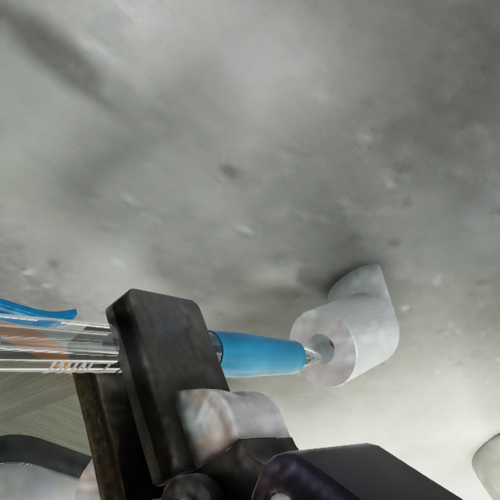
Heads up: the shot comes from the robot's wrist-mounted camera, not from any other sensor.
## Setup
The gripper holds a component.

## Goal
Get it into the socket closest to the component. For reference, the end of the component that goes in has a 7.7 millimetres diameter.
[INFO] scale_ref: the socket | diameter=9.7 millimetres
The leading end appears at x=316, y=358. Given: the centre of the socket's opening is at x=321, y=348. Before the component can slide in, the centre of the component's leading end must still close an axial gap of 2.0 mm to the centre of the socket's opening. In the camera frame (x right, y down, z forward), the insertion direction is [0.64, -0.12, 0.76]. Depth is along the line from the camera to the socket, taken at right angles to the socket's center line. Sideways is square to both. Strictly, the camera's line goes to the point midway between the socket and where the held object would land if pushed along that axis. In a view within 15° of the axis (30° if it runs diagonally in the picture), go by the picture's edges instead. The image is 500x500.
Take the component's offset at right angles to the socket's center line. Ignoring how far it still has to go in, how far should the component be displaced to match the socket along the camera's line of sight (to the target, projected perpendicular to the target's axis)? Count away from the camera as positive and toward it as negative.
-2 mm
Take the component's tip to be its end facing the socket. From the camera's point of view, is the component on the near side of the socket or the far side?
The far side.
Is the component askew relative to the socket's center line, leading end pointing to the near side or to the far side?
Far side
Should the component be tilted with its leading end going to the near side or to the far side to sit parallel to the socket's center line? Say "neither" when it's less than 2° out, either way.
Near side
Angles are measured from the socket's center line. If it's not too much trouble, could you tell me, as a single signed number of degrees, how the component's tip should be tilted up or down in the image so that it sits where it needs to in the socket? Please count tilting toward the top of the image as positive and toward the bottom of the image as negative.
+13.3°
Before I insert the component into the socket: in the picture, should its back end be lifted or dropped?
Dropped
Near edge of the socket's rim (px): x=332, y=343
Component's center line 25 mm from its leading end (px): x=272, y=356
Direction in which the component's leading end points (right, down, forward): [0.59, 0.17, 0.79]
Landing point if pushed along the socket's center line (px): x=319, y=356
